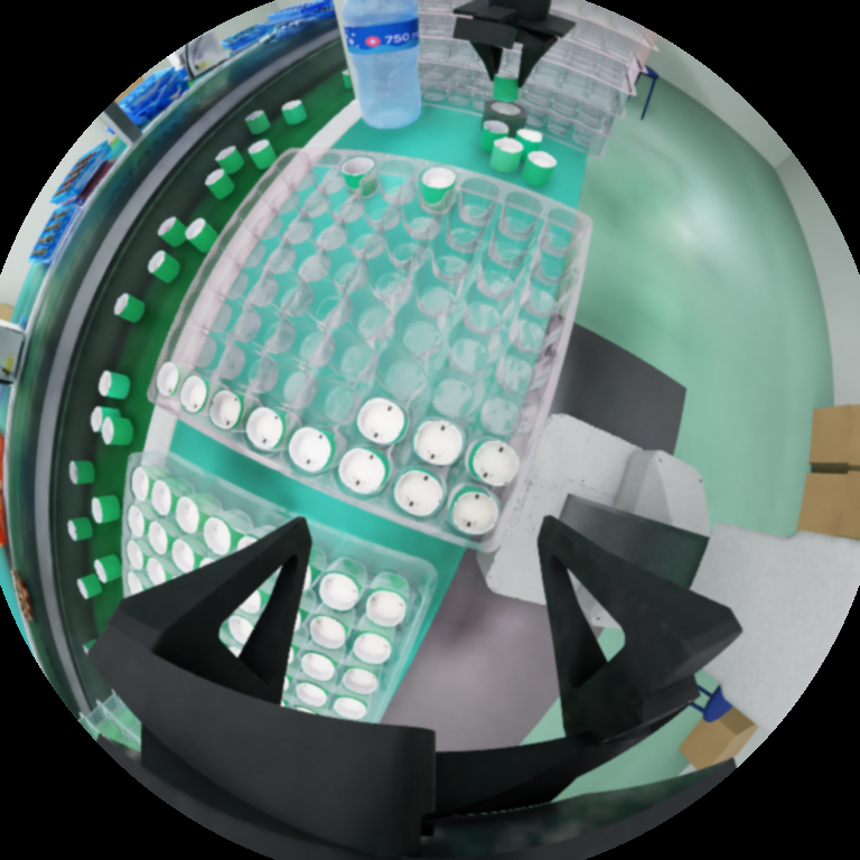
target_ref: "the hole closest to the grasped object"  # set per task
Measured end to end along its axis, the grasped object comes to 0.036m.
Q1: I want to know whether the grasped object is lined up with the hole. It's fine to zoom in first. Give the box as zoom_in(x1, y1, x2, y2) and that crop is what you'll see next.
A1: zoom_in(450, 50, 570, 170)
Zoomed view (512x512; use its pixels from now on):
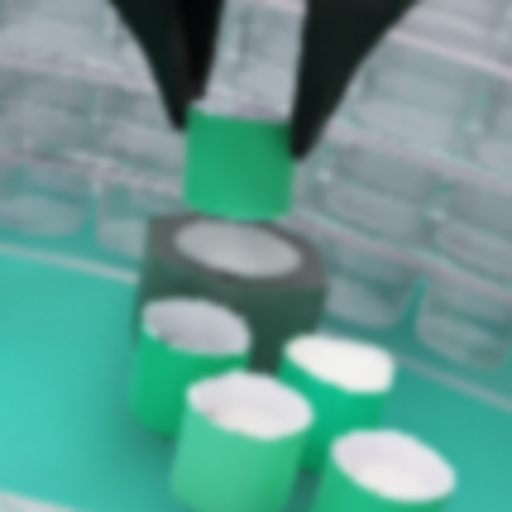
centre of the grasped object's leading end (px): [235, 218]
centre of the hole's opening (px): [238, 248]
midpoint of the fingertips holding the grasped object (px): [244, 136]
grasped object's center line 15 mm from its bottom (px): [239, 173]
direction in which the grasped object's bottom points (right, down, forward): [0.04, 0.29, 0.96]
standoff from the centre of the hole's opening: 7.7 mm
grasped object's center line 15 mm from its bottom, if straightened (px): [244, 177]

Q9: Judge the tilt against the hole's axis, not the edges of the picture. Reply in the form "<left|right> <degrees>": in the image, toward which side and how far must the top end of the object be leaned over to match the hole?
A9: right 5

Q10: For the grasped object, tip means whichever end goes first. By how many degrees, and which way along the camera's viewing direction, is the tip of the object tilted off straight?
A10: 13° toward the camera

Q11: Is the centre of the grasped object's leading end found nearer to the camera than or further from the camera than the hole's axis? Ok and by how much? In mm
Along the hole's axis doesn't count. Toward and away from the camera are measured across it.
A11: Can't tell exactly from this view: somewhere between 4.0 mm nearer and 11.0 mm further. I'd look again from closer, or from another side.
